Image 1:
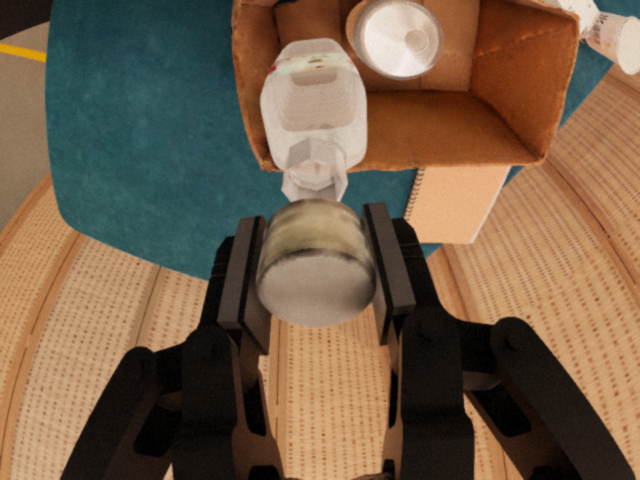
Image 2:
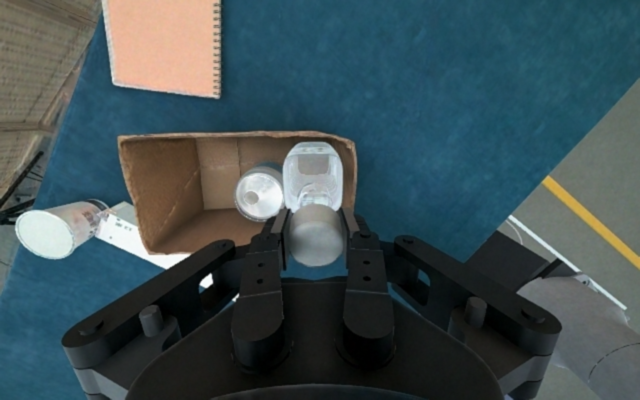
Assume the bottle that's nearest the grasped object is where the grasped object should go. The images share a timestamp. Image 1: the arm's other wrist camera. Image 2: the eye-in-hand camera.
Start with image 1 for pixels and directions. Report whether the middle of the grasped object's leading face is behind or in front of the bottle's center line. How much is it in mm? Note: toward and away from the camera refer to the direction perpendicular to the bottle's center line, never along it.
2.4 mm in front

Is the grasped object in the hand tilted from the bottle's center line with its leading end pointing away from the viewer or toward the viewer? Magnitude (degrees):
10 degrees away

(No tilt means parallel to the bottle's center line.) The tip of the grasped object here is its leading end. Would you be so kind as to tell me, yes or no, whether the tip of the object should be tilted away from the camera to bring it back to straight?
No
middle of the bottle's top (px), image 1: x=314, y=186
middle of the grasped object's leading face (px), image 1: x=315, y=242
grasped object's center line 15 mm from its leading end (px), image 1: x=316, y=277
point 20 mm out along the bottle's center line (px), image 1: x=315, y=221
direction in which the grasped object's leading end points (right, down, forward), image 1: [-0.03, -0.61, 0.79]
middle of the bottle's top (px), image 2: x=315, y=205
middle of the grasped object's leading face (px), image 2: x=315, y=226
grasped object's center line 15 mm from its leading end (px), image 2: x=315, y=240
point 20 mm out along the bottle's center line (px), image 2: x=315, y=215
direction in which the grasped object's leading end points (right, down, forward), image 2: [-0.01, -0.46, 0.89]
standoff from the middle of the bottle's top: 31.9 mm
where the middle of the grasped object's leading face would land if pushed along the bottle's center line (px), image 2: x=315, y=208
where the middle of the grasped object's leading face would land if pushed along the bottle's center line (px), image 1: x=313, y=181
